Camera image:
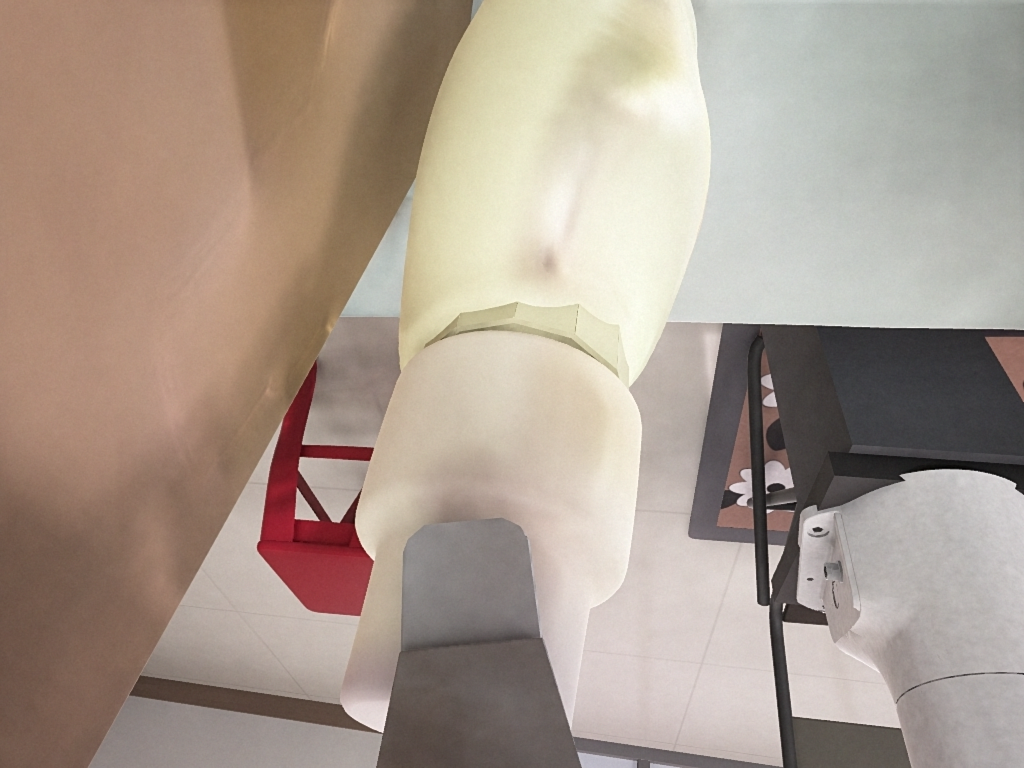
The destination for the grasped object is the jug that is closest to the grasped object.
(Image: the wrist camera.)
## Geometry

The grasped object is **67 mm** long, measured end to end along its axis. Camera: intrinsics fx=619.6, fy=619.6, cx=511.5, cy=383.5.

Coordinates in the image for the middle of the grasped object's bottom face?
(516, 416)

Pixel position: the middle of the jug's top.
(519, 402)

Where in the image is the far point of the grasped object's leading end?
(504, 479)

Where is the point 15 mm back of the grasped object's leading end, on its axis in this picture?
(505, 469)

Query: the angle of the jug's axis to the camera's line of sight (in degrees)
47 deg

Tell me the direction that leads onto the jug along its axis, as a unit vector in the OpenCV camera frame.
[0.15, -0.69, 0.70]

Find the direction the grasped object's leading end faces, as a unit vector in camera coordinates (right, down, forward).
[0.17, -0.75, 0.64]

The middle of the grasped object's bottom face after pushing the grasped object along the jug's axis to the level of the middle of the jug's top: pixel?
(519, 403)

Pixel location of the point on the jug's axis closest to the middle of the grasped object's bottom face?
(516, 415)

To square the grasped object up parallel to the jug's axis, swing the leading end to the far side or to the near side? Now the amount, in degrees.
Far side, 5 deg

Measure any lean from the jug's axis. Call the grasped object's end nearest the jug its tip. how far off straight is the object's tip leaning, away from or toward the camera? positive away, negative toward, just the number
-5°

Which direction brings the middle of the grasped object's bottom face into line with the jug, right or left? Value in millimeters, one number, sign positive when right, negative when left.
-0.1

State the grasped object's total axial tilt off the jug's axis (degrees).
5 deg
